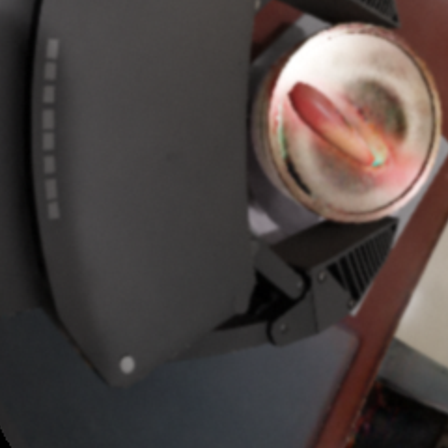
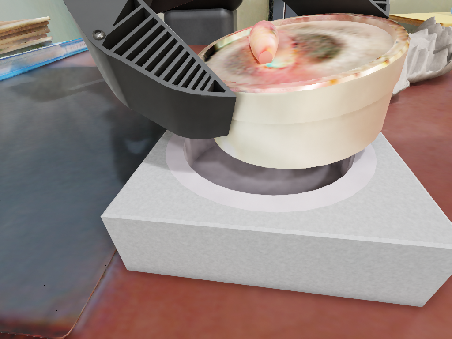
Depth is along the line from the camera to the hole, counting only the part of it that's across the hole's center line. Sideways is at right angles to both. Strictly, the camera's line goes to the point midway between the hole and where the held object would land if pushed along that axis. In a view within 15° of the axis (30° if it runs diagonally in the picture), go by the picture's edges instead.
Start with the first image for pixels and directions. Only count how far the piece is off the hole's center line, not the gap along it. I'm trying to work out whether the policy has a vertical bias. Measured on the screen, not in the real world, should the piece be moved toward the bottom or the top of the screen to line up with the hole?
Bottom

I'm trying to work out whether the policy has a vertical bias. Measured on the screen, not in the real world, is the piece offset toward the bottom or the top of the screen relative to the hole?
Top

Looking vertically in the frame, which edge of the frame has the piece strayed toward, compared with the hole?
The top edge

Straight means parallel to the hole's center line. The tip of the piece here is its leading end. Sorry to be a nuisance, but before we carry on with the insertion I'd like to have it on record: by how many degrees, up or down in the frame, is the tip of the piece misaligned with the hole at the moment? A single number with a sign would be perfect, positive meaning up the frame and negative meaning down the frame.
+10.3°

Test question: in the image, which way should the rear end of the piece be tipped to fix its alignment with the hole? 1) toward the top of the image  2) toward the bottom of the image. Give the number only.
1

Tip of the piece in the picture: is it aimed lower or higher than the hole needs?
higher

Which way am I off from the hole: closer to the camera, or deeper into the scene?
Deeper into the scene.
